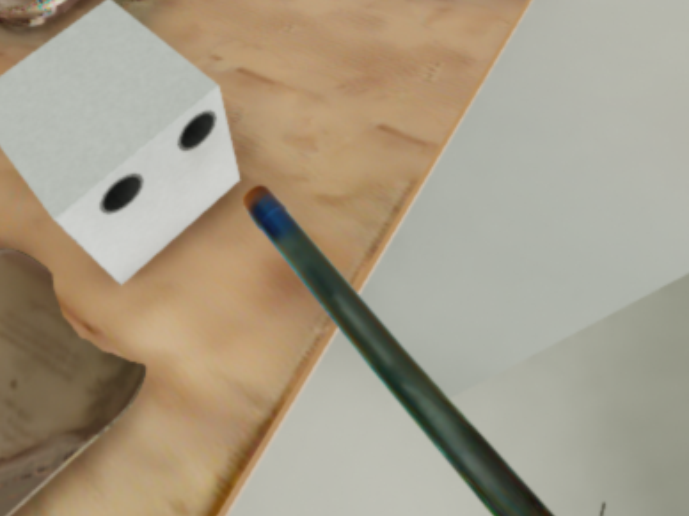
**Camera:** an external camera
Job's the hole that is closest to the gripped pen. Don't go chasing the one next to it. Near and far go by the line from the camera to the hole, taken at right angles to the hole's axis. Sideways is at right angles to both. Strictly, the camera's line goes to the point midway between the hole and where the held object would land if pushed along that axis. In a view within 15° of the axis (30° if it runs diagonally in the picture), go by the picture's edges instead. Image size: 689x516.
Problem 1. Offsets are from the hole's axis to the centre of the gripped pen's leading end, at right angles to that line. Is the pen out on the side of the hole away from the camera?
Yes
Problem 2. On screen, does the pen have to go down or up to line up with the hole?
Up
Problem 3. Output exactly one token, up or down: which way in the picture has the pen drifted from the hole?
down
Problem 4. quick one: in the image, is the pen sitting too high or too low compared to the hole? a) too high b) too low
b
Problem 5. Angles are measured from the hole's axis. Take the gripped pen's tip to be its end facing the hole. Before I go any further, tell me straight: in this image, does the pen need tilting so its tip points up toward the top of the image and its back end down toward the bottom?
No
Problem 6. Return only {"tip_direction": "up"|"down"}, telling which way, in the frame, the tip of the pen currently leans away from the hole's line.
{"tip_direction": "up"}
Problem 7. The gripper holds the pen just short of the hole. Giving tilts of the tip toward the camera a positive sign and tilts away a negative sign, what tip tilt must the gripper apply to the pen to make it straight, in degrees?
+5°
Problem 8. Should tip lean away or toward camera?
toward
